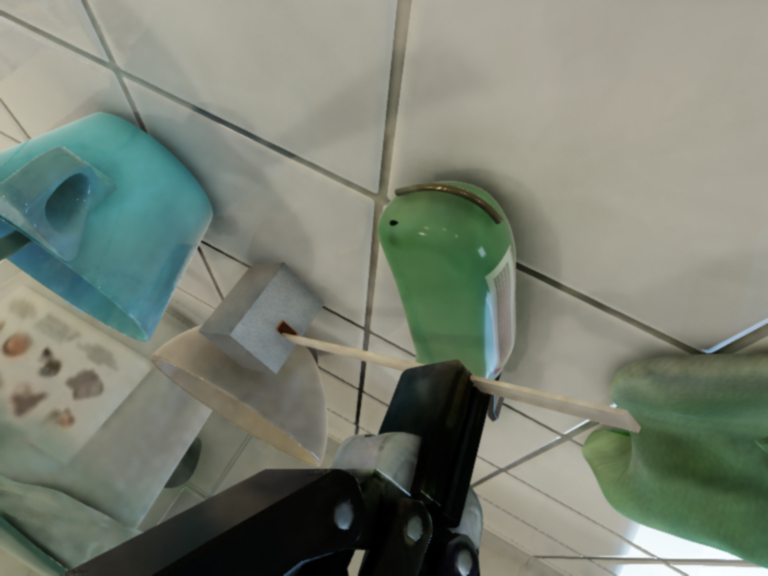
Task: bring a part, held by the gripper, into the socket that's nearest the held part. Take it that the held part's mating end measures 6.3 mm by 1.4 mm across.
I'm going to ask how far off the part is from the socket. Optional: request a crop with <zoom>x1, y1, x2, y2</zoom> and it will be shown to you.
<zoom>240, 300, 340, 400</zoom>
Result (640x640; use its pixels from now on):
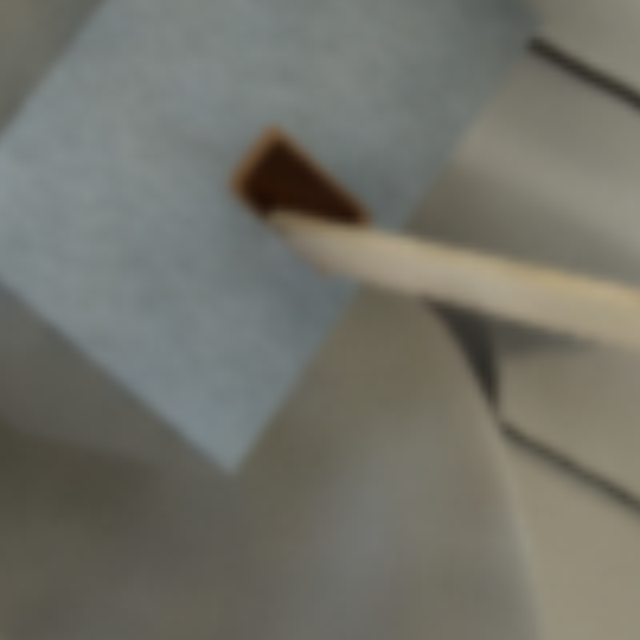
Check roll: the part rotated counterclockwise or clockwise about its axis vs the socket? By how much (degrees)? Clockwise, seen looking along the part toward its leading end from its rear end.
0°
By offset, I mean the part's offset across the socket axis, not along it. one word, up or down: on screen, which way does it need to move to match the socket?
up
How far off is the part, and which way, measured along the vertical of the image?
2.9 mm toward the bottom
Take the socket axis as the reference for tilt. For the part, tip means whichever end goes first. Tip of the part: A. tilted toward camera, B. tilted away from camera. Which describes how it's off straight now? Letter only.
B
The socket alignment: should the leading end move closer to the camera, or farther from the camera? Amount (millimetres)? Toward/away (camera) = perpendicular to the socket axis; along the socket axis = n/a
0.0 mm
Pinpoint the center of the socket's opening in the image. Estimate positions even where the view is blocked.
(301, 202)
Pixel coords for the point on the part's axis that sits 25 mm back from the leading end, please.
(431, 272)
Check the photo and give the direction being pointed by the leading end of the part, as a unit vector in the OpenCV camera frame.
[-0.53, -0.01, 0.85]
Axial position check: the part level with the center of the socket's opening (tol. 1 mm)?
Yes
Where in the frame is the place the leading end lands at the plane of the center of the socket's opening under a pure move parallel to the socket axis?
(296, 239)
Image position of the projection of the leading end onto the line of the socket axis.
(304, 202)
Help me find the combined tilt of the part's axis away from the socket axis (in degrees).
9
